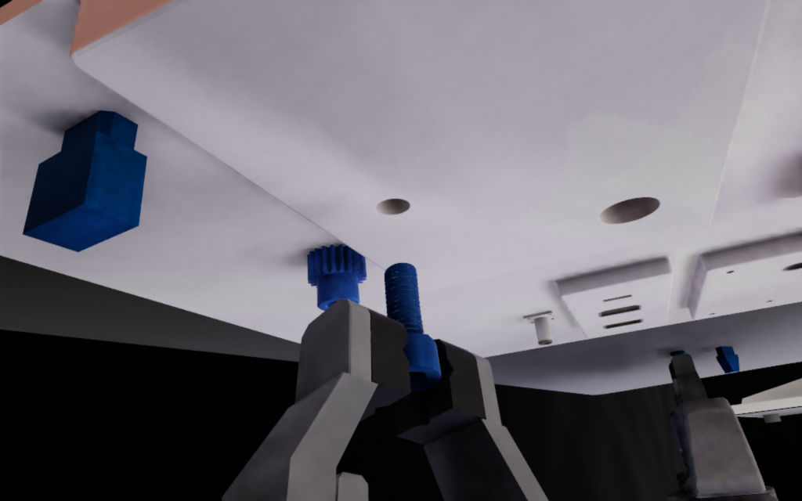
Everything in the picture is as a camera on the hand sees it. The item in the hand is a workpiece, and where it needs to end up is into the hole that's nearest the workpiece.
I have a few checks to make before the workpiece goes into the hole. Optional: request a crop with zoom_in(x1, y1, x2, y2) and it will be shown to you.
zoom_in(210, 151, 560, 501)
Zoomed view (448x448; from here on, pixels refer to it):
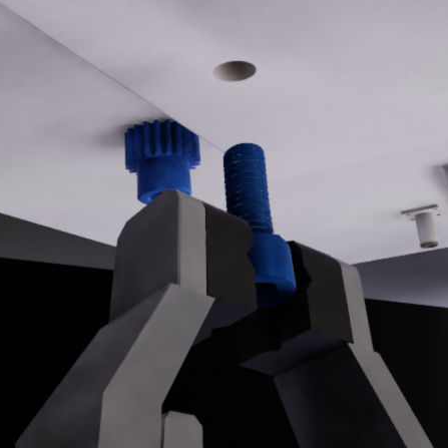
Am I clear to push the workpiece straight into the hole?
Not yet. Swing the workpiece's back end 16° away from the camera, pivoting on its leading end. Move the workpiece 6.7 mm away from the camera. Then push it straight in.
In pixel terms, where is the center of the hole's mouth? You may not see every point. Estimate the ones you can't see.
(234, 72)
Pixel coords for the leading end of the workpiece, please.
(243, 155)
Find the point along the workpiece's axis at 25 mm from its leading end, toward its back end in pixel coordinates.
(255, 276)
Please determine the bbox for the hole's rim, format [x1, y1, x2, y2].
[212, 61, 255, 81]
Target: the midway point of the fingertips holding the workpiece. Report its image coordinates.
(241, 236)
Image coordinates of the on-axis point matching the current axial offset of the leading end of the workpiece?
(243, 167)
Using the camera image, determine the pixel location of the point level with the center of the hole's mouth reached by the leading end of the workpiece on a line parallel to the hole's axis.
(233, 56)
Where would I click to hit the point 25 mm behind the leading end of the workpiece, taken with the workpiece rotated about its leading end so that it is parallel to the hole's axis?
(257, 289)
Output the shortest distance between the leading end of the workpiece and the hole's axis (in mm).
6.7 mm
